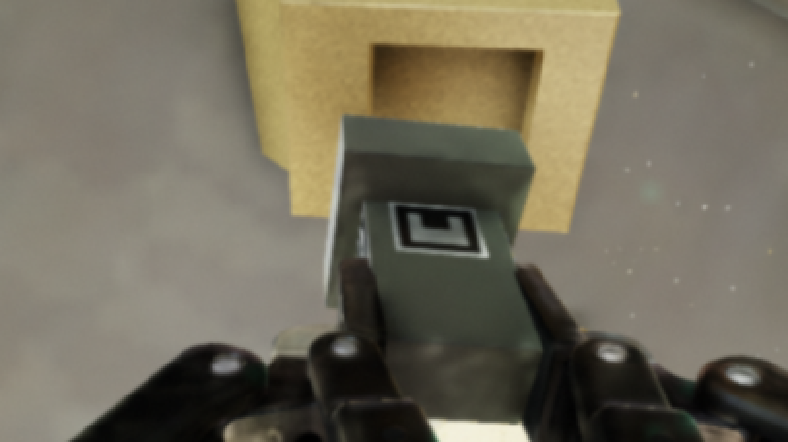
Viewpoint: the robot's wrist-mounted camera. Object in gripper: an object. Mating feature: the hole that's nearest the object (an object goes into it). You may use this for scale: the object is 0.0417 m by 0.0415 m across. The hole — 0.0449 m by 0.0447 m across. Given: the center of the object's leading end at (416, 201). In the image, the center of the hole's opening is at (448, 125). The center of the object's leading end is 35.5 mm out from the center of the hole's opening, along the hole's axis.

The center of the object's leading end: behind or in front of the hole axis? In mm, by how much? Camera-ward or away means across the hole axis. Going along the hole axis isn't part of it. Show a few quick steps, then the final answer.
Leading end at (416, 201), hole at (448, 125)
Gap along the axis ≈ 35.5 mm
Pushed straight in, it lands at (421, 128)
Its miss has a component of 3.1 px away from the viewer
Scale that way ≈ 3.28 px/mm
Offset = 3.1 / 3.28 = 0.9 mm
=> 0.9 mm behind
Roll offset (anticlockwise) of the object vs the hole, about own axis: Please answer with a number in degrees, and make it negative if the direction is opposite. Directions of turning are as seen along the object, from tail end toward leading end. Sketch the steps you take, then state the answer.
Across its leading end, its midline runs from (332, 194) to (498, 208)
Matched to the hole, that would run from (331, 202) to (500, 200)
So it's rolled about 6° clockwise
=> -6
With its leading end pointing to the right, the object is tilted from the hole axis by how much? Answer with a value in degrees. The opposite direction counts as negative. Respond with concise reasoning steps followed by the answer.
Leading end at (416, 201)
50 mm back along its center line: (441, 326)
If it were straight, that would be at (405, 342)
The difference has a component of 35.3 px to the right
At about 5.02 px/mm, that's 35.3 / 5.02 = 7.0 mm
Its tail end leans asin(7.0 / 50) = 8° that way, so its leading end points to the left
=> -8
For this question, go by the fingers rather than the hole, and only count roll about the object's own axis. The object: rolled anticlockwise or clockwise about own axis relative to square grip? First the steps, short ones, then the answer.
Across its leading end, its midline runs from (332, 194) to (498, 208)
Square in the fingers, that would run from (331, 198) to (499, 204)
So it's rolled about 3° clockwise
=> Clockwise
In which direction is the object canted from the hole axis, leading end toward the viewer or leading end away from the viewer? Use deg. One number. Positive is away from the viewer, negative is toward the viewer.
5
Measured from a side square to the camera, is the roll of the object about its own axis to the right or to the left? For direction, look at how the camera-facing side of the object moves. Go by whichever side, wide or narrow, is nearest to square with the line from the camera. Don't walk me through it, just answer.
Right
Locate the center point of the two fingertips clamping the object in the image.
(432, 297)
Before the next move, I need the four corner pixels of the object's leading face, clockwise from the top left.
(341, 113), (519, 129), (480, 277), (324, 265)
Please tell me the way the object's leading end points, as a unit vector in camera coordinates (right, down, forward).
[-0.02, -0.64, 0.77]
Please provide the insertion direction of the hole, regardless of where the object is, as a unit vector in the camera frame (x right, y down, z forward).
[0.12, -0.70, 0.70]
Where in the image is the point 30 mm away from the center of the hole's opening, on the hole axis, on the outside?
(445, 186)
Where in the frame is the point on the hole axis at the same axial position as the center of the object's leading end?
(445, 199)
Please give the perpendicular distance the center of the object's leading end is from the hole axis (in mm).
7.2
